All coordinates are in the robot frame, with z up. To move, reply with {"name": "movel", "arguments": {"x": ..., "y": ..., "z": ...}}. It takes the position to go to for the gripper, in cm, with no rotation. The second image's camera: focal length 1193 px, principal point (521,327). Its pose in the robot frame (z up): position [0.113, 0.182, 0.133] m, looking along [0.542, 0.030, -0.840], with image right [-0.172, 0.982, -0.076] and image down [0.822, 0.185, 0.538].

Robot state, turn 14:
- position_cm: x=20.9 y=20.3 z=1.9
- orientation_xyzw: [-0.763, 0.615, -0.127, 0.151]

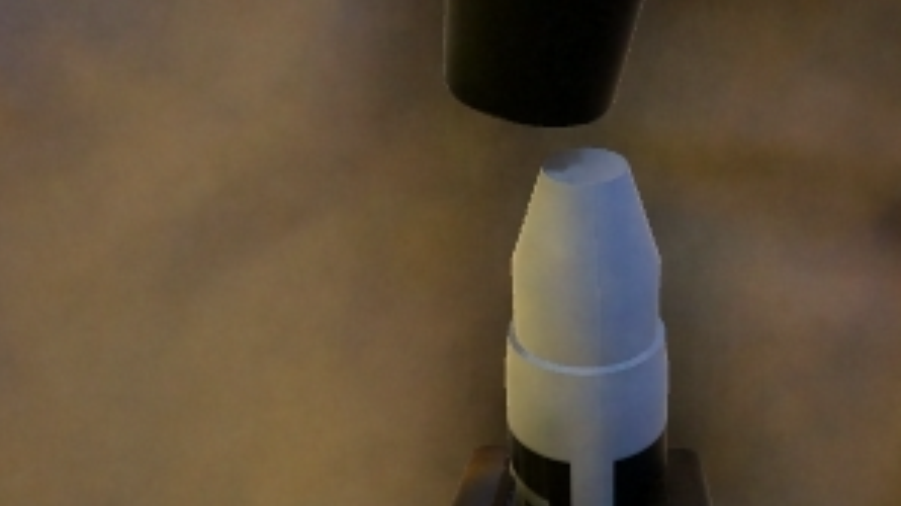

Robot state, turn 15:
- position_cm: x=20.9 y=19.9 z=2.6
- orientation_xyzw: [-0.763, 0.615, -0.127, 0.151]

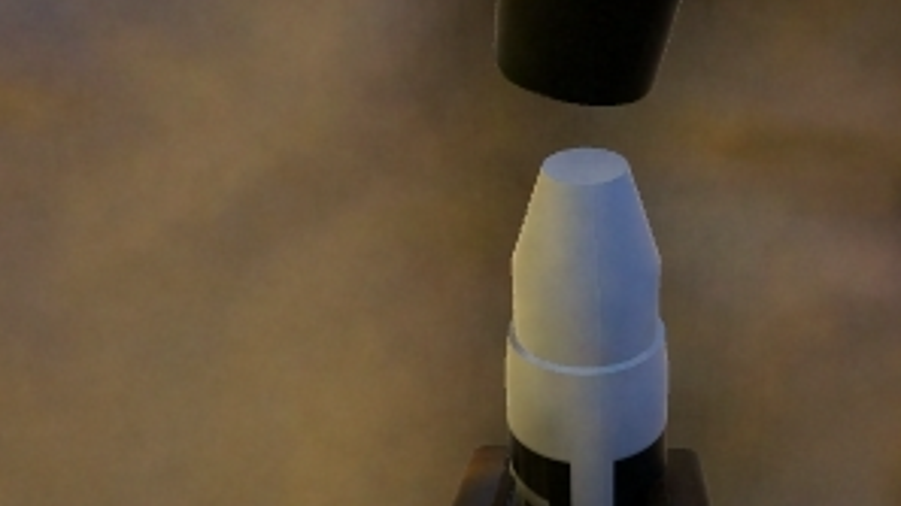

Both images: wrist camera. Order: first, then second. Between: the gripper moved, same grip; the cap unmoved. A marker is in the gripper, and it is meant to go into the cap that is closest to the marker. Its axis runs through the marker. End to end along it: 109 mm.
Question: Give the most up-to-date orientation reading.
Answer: [-0.763, 0.615, -0.127, 0.151]
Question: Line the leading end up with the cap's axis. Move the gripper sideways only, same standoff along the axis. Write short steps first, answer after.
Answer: Now at x=20.9 y=19.9 z=2.6
Move by x=0.0 y=-0.2 z=-1.0
x: 20.9 + 0.0 = 20.9
y: 19.9 - 0.2 = 19.7
z: 2.6 - 1.0 = 1.6
Final answer: {"name": "movel", "arguments": {"x": 20.9, "y": 19.7, "z": 1.6}}
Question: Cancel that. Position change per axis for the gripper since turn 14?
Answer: x=0.0 y=-0.4 z=0.7
